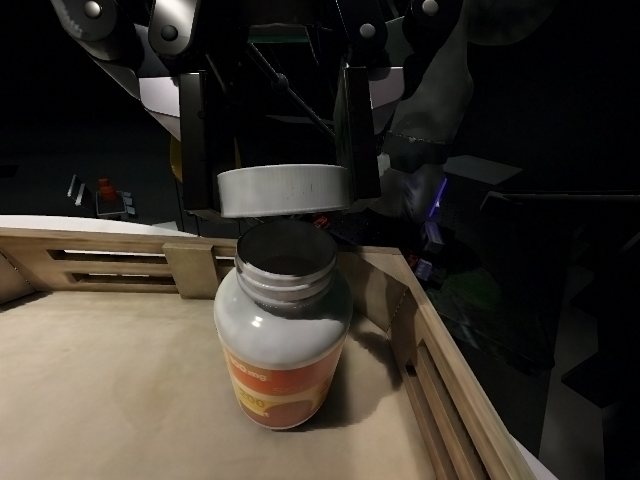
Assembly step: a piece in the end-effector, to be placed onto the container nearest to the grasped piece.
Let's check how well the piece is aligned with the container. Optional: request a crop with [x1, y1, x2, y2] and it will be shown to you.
[210, 80, 430, 300]
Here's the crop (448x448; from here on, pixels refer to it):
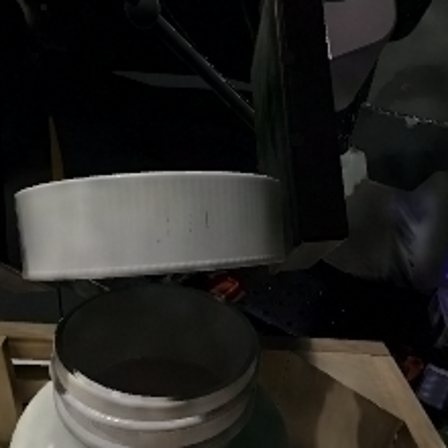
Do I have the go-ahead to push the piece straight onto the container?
Not yet. Tilt the piece's top 7° right and 25° closer to the camera, pivoting on its bottom. Then guide it straight on.
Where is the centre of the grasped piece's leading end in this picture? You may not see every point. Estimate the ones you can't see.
(160, 267)
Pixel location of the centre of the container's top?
(158, 331)
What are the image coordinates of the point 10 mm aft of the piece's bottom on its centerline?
(154, 202)
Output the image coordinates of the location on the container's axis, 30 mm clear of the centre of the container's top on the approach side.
(163, 152)
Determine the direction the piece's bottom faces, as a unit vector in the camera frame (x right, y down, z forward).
[0.07, 0.98, 0.17]
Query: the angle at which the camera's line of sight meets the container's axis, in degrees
54°
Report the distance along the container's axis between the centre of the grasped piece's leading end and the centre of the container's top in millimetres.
12.6 mm
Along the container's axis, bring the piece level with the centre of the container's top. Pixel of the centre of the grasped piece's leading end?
(158, 332)
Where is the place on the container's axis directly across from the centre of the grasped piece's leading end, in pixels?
(160, 266)
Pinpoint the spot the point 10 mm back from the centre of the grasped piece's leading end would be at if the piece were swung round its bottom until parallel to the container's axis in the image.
(162, 205)
